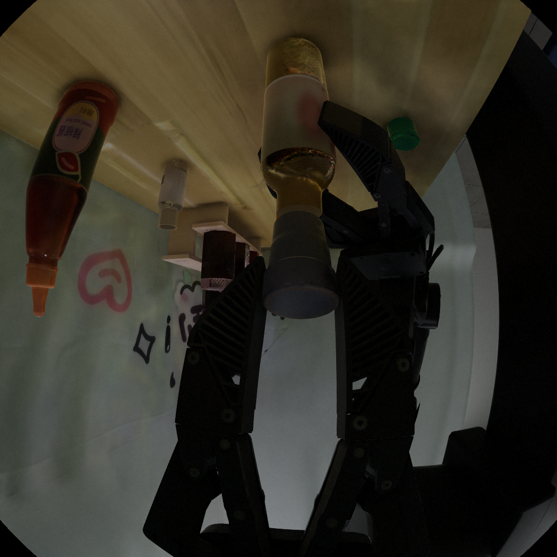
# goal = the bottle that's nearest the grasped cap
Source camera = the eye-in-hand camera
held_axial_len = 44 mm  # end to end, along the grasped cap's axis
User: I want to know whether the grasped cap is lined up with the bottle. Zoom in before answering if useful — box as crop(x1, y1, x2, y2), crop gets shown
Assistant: crop(180, 160, 360, 340)
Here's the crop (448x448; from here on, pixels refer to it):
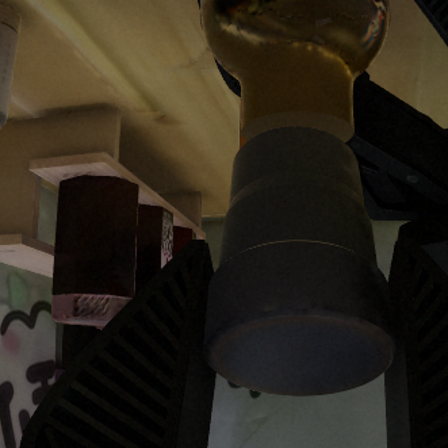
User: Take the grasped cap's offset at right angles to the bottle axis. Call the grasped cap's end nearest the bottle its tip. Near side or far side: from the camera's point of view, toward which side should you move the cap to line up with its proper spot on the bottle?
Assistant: Far side
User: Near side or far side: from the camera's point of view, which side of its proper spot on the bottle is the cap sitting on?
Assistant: Near side
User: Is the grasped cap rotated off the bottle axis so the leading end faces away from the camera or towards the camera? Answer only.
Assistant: away
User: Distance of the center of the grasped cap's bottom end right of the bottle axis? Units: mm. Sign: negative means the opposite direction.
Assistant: 0
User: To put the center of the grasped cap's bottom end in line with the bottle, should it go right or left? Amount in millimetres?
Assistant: 0 mm
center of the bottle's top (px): (297, 133)
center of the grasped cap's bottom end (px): (295, 170)
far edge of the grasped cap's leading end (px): (296, 211)
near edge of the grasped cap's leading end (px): (295, 124)
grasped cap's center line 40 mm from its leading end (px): (296, 339)
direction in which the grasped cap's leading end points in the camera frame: [0.04, -0.85, 0.53]
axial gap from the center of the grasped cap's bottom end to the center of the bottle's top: 10 mm
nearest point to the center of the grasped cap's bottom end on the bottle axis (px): (298, 177)
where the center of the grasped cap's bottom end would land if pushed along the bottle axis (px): (295, 125)
